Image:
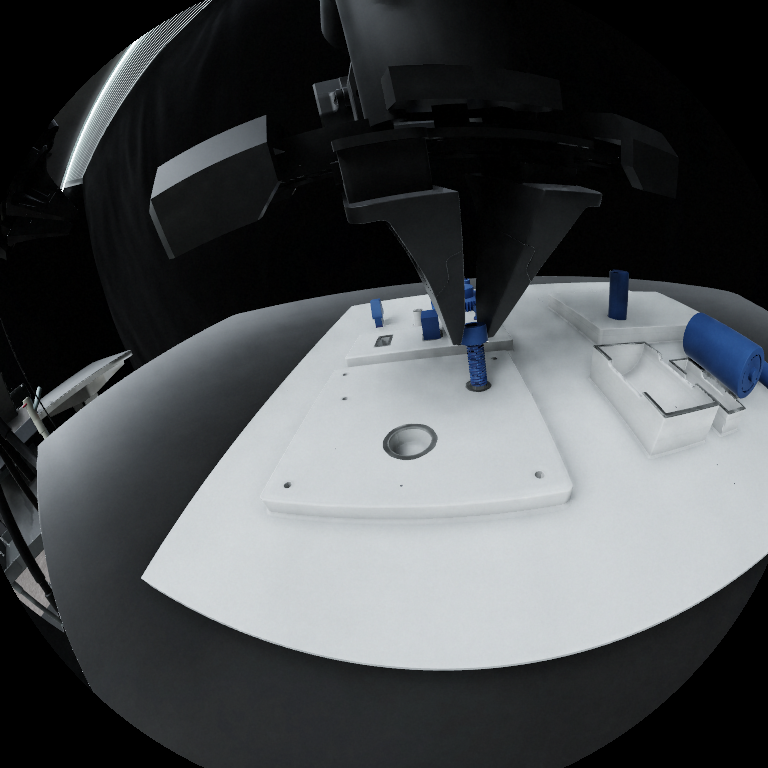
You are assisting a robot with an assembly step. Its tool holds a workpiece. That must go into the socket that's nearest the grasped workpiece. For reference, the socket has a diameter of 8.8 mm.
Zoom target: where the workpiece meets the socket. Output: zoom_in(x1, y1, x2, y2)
zoom_in(430, 300, 530, 400)
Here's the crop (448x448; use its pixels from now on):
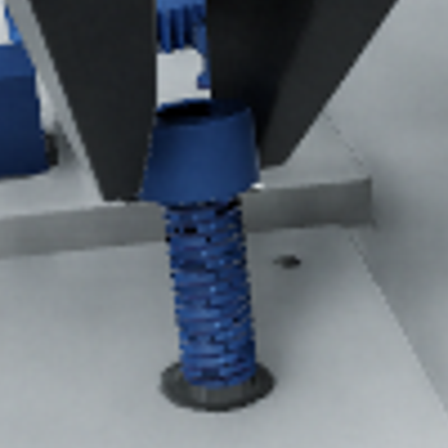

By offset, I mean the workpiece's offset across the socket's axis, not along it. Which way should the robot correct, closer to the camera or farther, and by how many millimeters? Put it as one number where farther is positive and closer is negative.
+4.6 mm

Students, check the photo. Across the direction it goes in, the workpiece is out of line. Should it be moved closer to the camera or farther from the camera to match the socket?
Farther

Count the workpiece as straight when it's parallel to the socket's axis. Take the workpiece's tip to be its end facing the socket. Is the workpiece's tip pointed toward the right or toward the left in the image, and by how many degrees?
Toward the right, 4°

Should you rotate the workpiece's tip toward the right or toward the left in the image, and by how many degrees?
Toward the left, 4°

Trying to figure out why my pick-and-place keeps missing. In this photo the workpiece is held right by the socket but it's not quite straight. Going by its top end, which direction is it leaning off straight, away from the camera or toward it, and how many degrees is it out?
Away from the camera, 7°

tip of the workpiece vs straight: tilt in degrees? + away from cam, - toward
-7°

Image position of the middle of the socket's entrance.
[215, 382]

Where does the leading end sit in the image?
[219, 372]

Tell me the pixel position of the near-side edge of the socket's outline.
[216, 403]

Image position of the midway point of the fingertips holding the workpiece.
[171, 170]

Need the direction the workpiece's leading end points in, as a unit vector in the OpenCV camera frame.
[0.22, 0.91, 0.34]

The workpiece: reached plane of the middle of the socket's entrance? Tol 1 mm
no

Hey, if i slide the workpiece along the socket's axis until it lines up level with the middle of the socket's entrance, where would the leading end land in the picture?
[220, 403]
